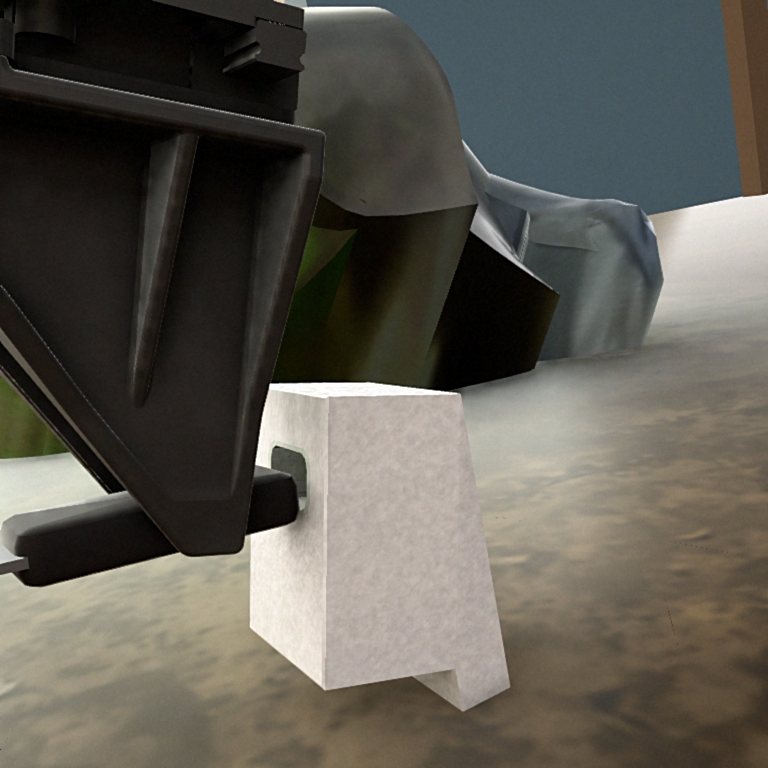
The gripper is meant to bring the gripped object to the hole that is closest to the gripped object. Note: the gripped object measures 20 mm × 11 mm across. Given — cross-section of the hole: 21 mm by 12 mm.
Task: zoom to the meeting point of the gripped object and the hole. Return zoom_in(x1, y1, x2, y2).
zoom_in(0, 180, 460, 640)
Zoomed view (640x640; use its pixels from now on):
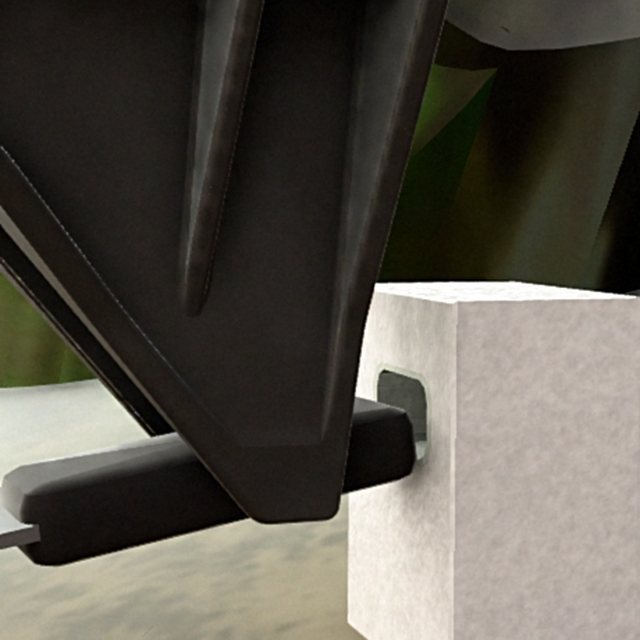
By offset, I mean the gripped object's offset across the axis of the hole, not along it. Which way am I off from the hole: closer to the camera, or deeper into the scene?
Closer to the camera.
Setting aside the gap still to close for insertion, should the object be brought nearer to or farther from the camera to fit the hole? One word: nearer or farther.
farther
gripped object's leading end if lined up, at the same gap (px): (389, 413)
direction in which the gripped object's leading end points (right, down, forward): [0.84, -0.15, 0.53]
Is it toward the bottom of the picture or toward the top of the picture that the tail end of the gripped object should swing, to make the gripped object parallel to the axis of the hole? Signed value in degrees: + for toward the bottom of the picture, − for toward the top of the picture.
-8
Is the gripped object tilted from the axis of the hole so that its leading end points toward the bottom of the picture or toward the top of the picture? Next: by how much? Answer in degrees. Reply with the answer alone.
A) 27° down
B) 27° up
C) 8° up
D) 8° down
C
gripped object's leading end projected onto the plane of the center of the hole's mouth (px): (404, 431)
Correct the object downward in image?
No
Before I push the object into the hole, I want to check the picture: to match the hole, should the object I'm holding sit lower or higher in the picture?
higher
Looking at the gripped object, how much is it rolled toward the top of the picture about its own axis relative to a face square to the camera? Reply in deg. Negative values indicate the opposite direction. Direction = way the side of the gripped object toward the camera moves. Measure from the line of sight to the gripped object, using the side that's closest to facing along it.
-14
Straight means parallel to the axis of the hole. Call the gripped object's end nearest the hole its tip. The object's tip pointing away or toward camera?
away
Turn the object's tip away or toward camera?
toward
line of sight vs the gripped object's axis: 65°
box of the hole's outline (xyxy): [376, 369, 427, 459]
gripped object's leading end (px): (394, 432)
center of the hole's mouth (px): (400, 413)
